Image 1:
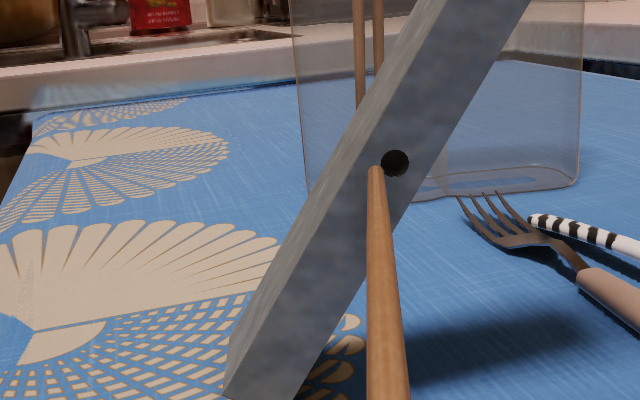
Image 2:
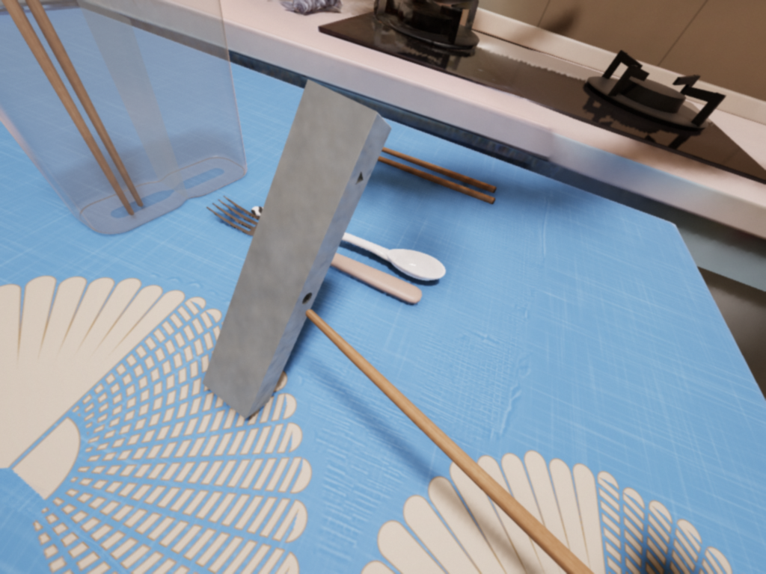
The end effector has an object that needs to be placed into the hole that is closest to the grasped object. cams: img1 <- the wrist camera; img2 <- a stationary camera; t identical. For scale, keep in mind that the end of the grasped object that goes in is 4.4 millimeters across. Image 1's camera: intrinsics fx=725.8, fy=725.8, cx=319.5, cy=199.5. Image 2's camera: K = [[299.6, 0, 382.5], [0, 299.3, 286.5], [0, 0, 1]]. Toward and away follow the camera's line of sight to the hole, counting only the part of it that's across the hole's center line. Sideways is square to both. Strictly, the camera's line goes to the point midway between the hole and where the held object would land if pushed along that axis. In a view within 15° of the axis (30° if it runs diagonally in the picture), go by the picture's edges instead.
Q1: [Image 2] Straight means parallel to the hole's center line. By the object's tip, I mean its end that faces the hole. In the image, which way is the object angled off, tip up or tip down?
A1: Tip up
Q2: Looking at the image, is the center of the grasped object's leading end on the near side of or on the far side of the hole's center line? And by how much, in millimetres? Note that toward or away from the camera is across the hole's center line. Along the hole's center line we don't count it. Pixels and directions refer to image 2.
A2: 2.2 mm to the near side
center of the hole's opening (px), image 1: x=394, y=163
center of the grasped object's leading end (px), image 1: x=375, y=171
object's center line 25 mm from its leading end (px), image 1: x=378, y=217
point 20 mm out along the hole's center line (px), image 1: x=409, y=186
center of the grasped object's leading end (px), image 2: x=307, y=311
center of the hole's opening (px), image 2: x=307, y=298
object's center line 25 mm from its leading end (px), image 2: x=346, y=348
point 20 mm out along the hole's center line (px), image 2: x=341, y=321
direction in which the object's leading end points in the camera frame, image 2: [-0.74, -0.65, 0.19]
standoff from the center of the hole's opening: 4.6 mm
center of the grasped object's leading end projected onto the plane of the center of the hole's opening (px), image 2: x=299, y=305
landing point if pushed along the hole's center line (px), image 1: x=373, y=166
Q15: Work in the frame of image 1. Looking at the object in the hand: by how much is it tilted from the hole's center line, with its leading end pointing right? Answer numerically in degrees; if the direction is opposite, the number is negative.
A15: 9
